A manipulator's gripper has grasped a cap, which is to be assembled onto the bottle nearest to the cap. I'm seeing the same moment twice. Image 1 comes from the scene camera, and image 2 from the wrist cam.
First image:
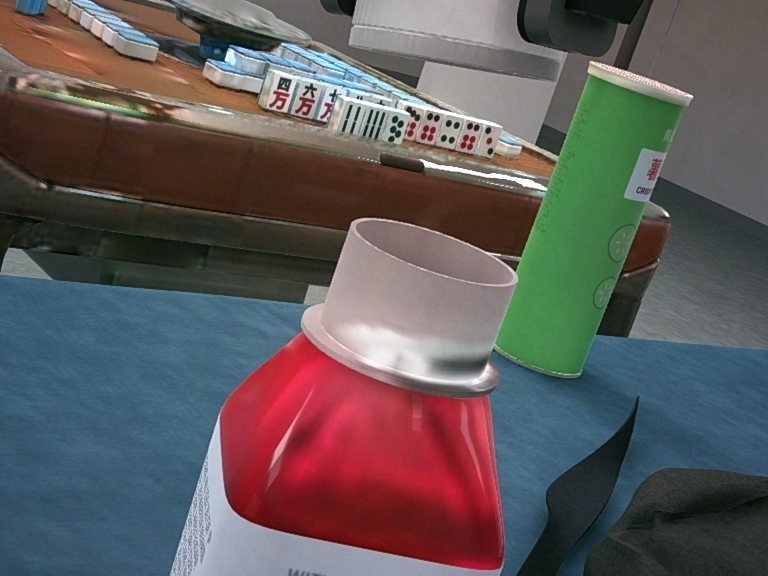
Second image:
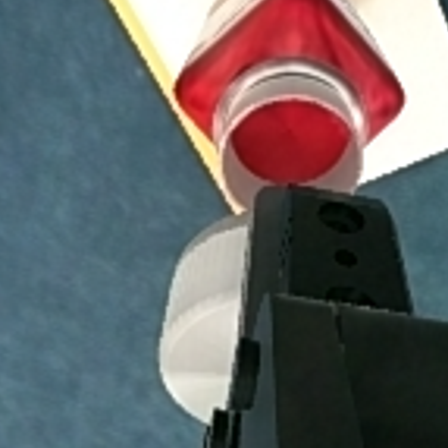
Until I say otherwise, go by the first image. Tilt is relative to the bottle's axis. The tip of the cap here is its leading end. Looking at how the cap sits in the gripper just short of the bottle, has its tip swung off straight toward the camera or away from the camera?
Its tip has swung 5.5° toward the camera.
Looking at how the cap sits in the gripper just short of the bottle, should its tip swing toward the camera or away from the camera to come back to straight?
Its tip should swing 5.5° away from the camera.
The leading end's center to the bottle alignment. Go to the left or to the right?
right
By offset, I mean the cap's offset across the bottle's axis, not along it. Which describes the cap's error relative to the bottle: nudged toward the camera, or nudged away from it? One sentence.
It's nudged away from the camera.
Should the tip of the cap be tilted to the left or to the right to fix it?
The tip should be tilted to the left.
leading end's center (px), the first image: (452, 64)
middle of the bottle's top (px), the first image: (435, 250)
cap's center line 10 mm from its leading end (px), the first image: (461, 11)
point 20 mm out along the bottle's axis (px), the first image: (468, 152)
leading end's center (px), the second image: (281, 288)
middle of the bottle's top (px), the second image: (290, 164)
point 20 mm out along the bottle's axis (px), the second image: (292, 204)
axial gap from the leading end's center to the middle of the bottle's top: 34.0 mm
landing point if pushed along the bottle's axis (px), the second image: (279, 204)
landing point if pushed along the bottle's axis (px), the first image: (396, 229)
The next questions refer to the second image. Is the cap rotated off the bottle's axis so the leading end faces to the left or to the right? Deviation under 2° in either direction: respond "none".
none
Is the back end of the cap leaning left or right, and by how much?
Left, 1.5°
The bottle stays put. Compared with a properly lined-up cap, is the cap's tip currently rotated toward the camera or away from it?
The tip is rotated 10.1° toward the camera.
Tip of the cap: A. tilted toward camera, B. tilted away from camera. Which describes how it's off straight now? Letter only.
A
